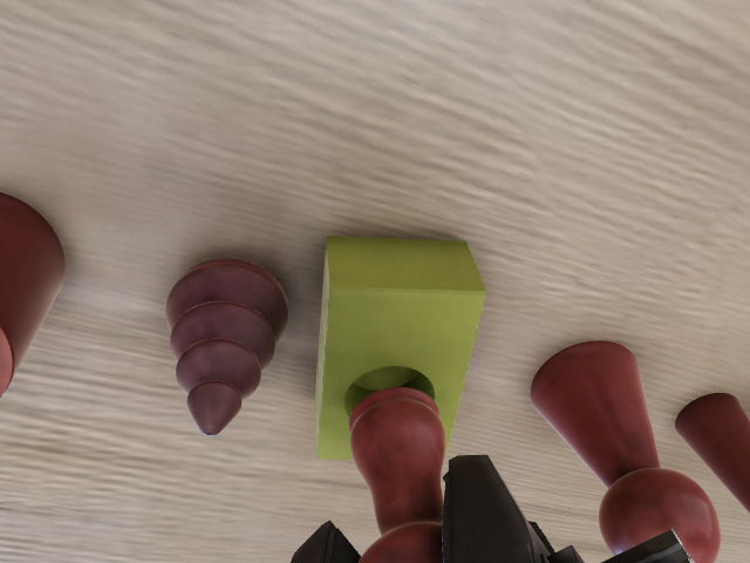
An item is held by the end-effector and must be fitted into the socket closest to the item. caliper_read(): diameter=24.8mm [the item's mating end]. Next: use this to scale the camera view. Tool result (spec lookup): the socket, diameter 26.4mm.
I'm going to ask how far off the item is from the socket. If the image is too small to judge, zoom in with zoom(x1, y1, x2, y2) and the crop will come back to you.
zoom(210, 213, 560, 563)
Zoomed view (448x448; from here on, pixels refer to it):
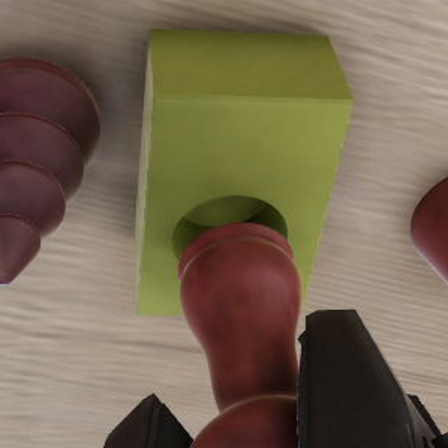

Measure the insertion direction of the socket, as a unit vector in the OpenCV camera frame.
[-0.10, -0.57, 0.82]

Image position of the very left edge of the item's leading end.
[177, 273]

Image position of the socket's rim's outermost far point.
[236, 279]

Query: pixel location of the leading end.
[235, 263]

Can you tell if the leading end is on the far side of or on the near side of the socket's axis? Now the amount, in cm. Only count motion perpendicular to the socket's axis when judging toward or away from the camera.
0.46 cm to the near side

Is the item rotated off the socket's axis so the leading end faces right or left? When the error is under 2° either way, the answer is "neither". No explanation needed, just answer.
neither

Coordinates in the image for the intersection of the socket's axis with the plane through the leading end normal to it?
[236, 278]

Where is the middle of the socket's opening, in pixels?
[230, 239]

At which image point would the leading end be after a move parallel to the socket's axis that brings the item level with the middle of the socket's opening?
[229, 224]

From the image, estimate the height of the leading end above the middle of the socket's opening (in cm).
1.15

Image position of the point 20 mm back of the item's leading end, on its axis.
[248, 339]

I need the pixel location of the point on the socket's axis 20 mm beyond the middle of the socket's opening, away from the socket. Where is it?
[241, 309]

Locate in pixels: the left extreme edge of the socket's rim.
[172, 248]
